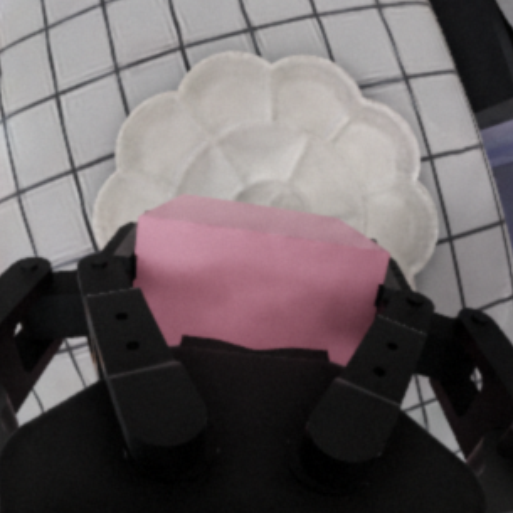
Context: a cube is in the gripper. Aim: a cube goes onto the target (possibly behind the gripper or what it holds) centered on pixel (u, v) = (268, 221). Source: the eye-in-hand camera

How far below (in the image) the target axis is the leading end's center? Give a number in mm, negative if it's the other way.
26.2
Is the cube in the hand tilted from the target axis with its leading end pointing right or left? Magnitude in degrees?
Right, 0.4°
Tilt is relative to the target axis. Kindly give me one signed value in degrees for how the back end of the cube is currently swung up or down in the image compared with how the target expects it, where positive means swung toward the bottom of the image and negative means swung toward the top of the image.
+7.2°
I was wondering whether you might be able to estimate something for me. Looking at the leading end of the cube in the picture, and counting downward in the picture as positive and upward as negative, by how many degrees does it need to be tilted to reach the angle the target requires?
+7.2°
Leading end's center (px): (249, 281)
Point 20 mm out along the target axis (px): (270, 222)
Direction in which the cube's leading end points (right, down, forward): [-0.06, -0.25, 0.97]
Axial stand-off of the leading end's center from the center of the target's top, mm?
Hard to tell when looking along the axis: about 2 to 22 mm. A look from the side would help.
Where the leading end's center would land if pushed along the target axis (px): (250, 275)
